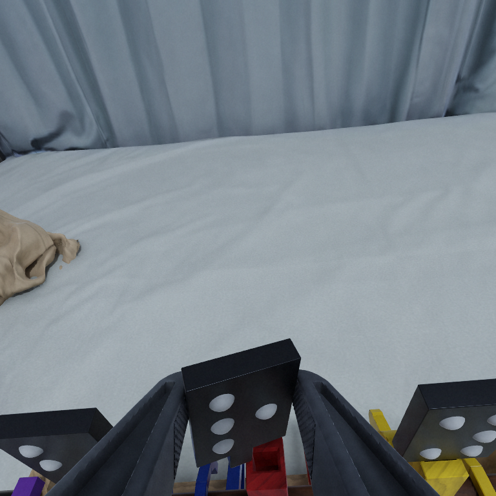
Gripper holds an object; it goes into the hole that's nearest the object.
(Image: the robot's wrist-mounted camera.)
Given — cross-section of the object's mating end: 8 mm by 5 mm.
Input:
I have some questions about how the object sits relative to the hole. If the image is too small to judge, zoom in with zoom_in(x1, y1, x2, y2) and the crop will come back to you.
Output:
zoom_in(170, 356, 310, 496)
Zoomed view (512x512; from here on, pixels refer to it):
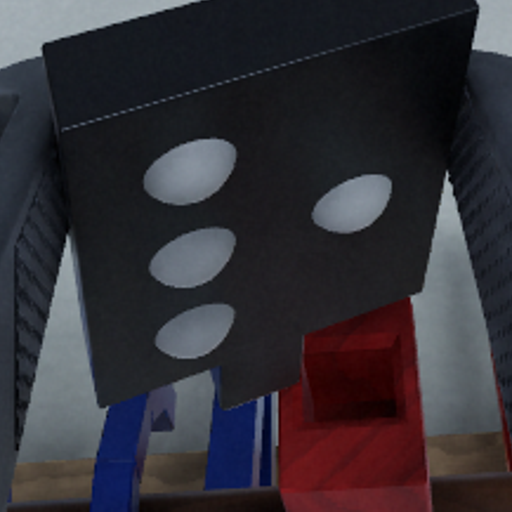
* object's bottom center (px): (253, 382)
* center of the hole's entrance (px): (347, 380)
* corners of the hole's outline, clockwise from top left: (296, 345), (394, 338), (401, 417), (298, 424)
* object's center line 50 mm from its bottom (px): (263, 83)
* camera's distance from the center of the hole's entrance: 14.2 cm
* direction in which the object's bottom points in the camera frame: [-0.03, 0.81, 0.58]
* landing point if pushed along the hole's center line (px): (258, 399)
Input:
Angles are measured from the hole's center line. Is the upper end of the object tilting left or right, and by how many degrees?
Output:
Right, 8 degrees
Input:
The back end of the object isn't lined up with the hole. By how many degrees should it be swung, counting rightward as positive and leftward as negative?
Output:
-8°
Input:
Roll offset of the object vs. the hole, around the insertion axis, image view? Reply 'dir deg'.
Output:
ccw 18
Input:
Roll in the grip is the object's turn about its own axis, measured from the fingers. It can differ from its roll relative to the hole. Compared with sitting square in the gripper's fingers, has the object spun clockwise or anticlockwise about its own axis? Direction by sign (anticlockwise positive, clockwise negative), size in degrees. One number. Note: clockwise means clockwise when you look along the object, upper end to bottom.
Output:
19
